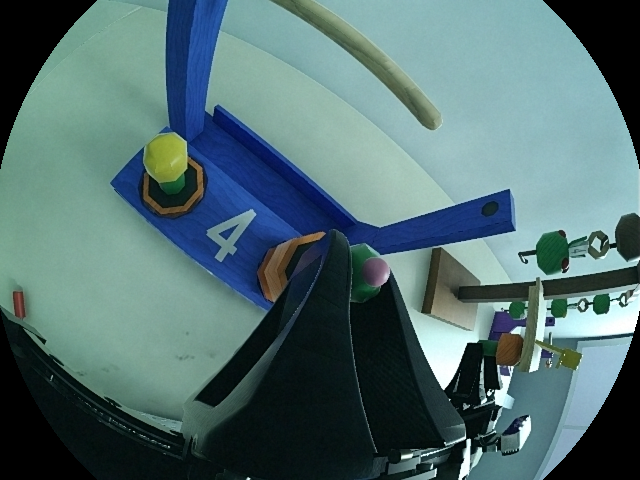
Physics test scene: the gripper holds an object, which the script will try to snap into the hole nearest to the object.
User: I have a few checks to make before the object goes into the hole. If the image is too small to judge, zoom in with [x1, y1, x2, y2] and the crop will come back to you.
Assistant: [170, 150, 410, 390]
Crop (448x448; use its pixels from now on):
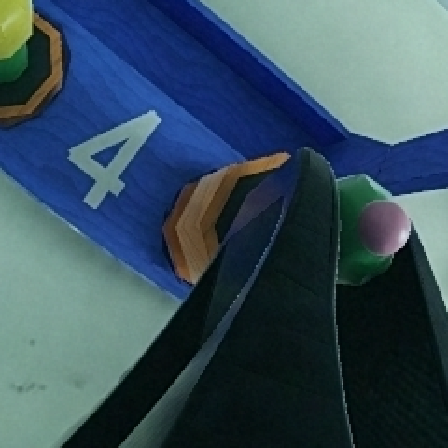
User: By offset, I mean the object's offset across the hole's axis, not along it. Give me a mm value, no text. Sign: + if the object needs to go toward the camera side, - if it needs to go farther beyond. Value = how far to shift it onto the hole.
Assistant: -2.9
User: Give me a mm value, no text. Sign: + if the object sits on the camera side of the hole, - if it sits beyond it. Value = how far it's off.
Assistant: 2.9
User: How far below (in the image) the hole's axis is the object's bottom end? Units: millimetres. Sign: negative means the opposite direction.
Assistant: -0.3
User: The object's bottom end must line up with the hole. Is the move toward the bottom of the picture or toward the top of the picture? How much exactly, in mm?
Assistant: Down, 0.3 mm
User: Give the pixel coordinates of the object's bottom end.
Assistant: (222,235)
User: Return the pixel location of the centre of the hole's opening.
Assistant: (227,235)
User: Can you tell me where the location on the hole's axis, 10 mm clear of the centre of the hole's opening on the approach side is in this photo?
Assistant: (238,235)
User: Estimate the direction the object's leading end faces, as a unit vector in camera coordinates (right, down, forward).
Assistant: [-0.47, 0.16, 0.87]
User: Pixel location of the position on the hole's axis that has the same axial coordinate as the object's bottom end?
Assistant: (230,235)
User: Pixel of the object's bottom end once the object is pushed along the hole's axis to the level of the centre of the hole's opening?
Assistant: (219,235)
